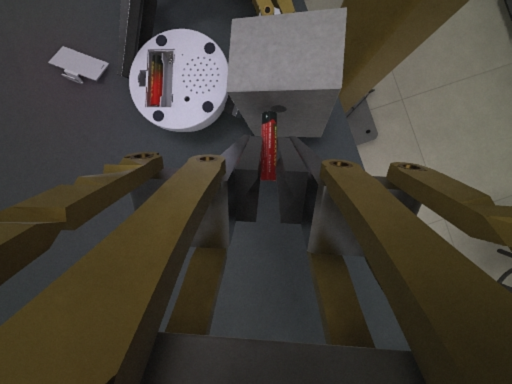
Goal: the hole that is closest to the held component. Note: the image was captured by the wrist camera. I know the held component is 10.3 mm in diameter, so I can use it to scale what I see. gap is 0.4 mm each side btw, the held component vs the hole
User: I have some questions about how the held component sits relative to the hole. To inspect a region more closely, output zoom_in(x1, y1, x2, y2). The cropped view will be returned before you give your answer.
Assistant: zoom_in(220, 80, 330, 190)
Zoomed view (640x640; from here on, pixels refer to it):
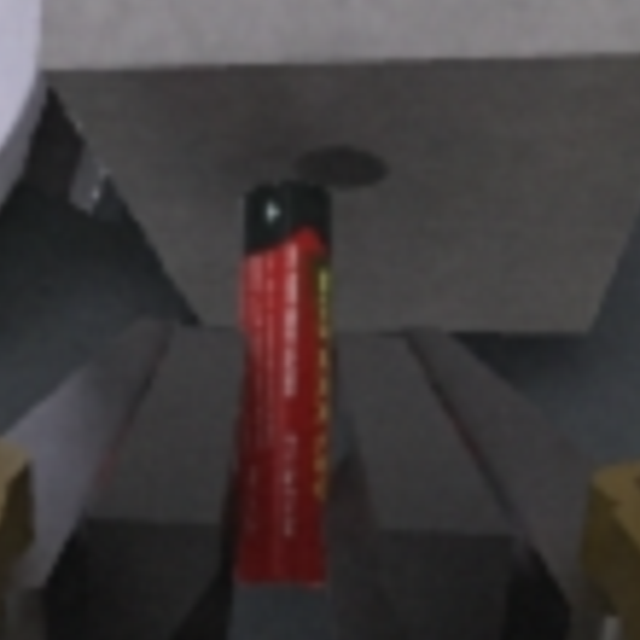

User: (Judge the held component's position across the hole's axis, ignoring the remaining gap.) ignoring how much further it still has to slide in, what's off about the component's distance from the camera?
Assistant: it's too close

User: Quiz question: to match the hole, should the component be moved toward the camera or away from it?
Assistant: Away from it

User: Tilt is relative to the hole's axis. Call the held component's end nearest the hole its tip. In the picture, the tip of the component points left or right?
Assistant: left

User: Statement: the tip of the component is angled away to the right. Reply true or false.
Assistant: false
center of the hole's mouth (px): [340, 168]
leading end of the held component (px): [287, 187]
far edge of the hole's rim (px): [337, 189]
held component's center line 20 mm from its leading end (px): [284, 367]
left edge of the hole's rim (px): [292, 166]
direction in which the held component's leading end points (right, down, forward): [0.01, -1.00, -0.02]
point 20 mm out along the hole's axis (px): [327, 337]
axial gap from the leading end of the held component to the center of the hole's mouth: 6 mm
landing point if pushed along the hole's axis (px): [290, 135]
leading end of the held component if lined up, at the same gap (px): [336, 217]
